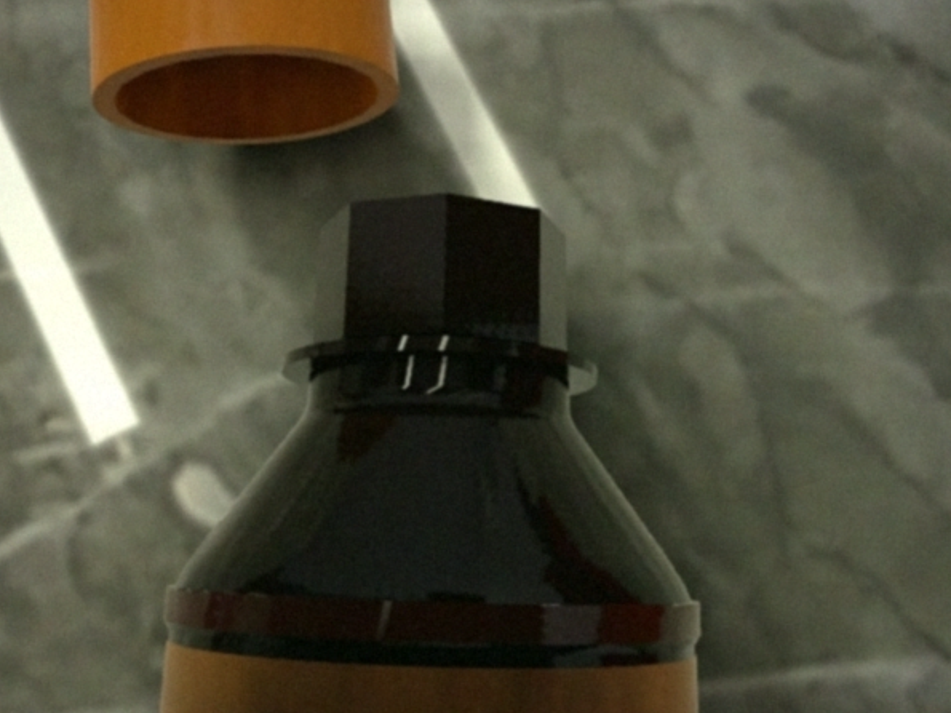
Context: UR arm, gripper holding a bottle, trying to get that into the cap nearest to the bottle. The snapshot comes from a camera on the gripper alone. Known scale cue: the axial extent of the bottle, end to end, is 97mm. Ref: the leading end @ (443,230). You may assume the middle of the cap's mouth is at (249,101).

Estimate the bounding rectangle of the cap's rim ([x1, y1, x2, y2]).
[113, 53, 376, 139]
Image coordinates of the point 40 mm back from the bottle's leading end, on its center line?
(429,689)
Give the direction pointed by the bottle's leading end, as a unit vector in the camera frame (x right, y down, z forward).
[0.03, -0.96, 0.27]
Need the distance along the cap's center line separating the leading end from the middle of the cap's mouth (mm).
13.7 mm
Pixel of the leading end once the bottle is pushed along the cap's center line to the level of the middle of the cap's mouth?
(430,90)
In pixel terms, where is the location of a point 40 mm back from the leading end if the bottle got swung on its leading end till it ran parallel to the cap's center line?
(484,677)
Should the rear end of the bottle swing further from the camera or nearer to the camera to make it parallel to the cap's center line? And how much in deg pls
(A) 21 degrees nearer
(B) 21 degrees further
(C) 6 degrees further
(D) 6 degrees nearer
C
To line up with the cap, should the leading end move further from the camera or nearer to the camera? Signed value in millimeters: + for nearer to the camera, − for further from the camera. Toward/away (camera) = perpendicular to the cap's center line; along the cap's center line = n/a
+0.3
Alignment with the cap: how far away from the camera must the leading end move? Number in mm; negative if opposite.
-0.3
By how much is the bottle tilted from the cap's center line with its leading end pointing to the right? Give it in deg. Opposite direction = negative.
+7
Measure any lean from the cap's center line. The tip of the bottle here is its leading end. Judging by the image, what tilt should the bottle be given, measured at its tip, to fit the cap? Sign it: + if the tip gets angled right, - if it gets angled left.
-7°
